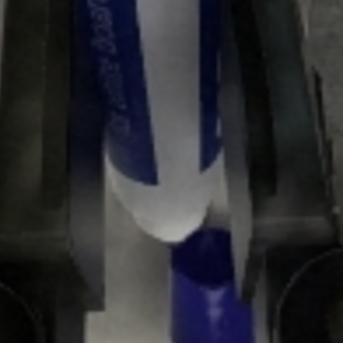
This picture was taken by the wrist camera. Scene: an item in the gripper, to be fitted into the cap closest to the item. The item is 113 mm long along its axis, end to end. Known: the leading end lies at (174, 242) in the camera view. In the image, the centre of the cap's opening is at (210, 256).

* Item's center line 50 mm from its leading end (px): (157, 59)
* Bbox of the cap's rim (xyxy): [175, 230, 246, 283]
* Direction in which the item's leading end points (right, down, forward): [0.06, 0.54, 0.84]
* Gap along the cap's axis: 4.6 mm
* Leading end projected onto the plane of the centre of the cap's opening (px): (176, 258)
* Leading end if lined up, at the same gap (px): (210, 239)
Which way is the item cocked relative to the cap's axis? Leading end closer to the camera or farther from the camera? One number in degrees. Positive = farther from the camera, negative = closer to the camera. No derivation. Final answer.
18
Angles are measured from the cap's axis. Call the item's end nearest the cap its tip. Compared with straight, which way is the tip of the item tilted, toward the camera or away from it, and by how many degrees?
Away from the camera, 18°
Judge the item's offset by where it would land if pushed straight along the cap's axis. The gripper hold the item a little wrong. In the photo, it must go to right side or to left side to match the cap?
Right side
